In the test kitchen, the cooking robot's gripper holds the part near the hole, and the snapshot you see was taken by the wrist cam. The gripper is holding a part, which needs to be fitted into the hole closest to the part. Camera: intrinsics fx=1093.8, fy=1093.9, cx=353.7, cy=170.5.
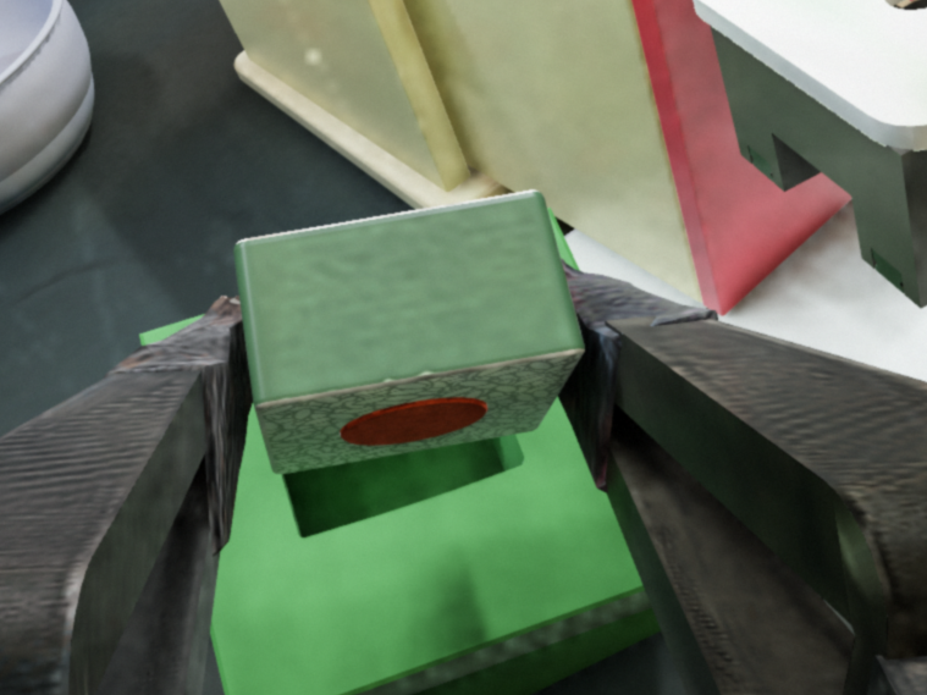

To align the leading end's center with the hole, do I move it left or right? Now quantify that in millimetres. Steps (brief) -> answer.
Leading end at (392, 378), hole at (392, 436)
Gap along the axis ≈ 29.5 mm
Pushed straight in, it lands at (393, 437)
Its miss has a component of 0.8 px right
Scale that way ≈ 6.03 px/mm
Offset = 0.8 / 6.03 = 0.1 mm
So: 0.1 mm left
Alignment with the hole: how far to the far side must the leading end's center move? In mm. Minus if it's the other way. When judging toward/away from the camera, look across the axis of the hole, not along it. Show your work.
Leading end at (392, 378), hole at (392, 436)
Gap along the axis ≈ 29.5 mm
Pushed straight in, it lands at (393, 437)
Its miss has a component of 1.6 px to the near side
Scale that way ≈ 5.96 px/mm
Offset = 1.6 / 5.96 = 0.3 mm
So: 0.3
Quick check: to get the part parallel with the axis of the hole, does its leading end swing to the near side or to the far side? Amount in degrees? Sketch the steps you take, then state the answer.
If it were straight, the part would be seen about 19° from end-on
It's seen about 15° from end-on
Its rear end leans 19 - 15 = 4° to the near side, so its leading end points to the far side
So: 4° to the near side
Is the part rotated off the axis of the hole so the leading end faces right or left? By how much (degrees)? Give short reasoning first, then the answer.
Leading end at (392, 378)
30 mm back along its center line: (397, 312)
If it were straight, that would be at (392, 295)
The difference has a component of 5.7 px right
At about 8.47 px/mm, that's 5.7 / 8.47 = 0.7 mm
Its rear end leans asin(0.7 / 30) = 1° that way, so its leading end points left
So: 1° left
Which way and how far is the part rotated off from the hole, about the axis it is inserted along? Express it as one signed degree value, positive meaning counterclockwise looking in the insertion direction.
-8°
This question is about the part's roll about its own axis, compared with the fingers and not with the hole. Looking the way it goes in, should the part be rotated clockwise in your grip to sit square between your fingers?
Yes
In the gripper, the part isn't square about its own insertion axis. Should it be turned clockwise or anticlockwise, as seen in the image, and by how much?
clockwise, 5°
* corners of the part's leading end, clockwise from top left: (253, 329), (503, 286), (538, 431), (273, 478)
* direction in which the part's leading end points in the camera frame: [0.01, 0.43, 0.90]
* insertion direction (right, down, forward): [0.03, 0.50, 0.87]
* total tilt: 4°
